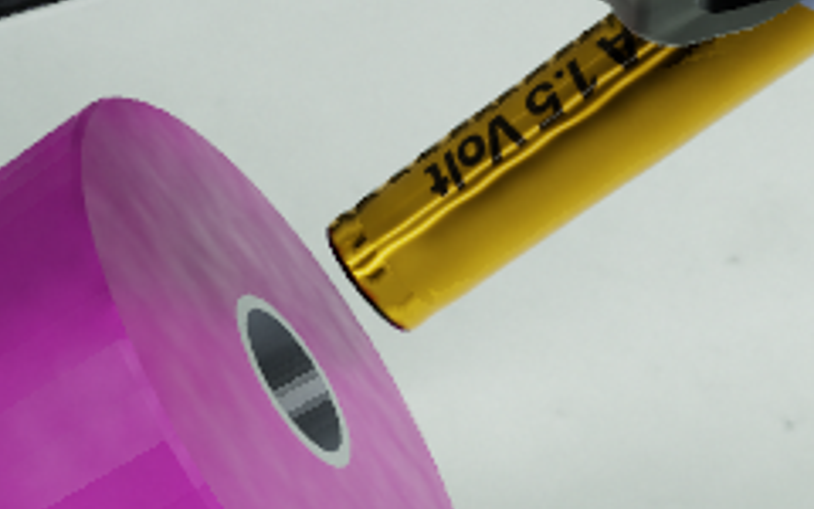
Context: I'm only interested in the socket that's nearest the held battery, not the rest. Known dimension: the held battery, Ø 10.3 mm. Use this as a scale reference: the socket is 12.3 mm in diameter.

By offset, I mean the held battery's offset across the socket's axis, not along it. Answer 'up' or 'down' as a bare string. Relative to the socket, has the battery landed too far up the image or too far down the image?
up

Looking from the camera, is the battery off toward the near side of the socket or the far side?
Far side

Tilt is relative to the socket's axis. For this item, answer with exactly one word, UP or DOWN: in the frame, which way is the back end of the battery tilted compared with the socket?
UP

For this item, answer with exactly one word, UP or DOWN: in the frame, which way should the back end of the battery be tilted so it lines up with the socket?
DOWN
